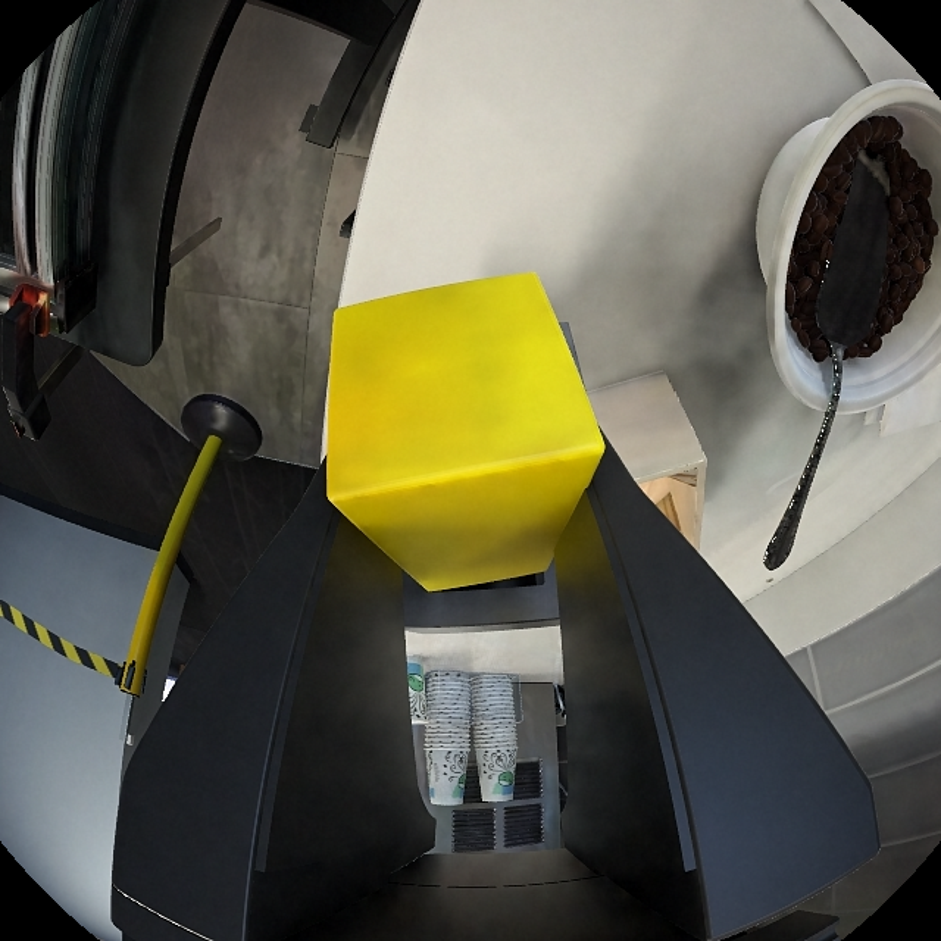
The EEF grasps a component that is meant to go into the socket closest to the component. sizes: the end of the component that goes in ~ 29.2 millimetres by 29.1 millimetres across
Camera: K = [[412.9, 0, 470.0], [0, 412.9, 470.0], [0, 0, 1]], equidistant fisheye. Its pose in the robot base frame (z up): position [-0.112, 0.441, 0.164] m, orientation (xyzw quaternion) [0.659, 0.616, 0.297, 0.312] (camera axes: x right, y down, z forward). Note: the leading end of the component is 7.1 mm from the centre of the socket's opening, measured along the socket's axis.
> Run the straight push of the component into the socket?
No. Turn the component 6° clockwise, as seen from its rear end. Then push it straight in.

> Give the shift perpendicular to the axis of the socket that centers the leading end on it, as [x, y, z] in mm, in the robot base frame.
[-0.1, 0.4, -0.2]

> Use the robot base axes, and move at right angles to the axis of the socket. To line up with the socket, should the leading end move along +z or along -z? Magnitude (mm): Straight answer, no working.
0.2 mm -z

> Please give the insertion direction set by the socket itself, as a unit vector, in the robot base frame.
[0.97, 0.02, -0.25]

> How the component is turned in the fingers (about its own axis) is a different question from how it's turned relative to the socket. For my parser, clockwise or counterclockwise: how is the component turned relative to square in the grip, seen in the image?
counterclockwise

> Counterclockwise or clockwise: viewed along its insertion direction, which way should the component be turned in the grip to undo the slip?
It should be turned clockwise in the grip.

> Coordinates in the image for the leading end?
(477, 525)

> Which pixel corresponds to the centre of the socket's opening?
(481, 532)

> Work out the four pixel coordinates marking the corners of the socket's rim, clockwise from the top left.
(423, 483), (533, 474), (545, 584), (424, 592)

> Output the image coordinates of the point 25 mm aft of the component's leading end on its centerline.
(468, 485)

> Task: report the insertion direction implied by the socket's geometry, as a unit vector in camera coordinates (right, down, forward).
[0.09, 0.41, 0.91]

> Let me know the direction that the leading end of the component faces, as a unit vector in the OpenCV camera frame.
[0.09, 0.43, 0.90]

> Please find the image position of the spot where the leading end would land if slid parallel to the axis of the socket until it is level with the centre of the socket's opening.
(479, 533)

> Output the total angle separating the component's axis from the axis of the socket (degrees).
1
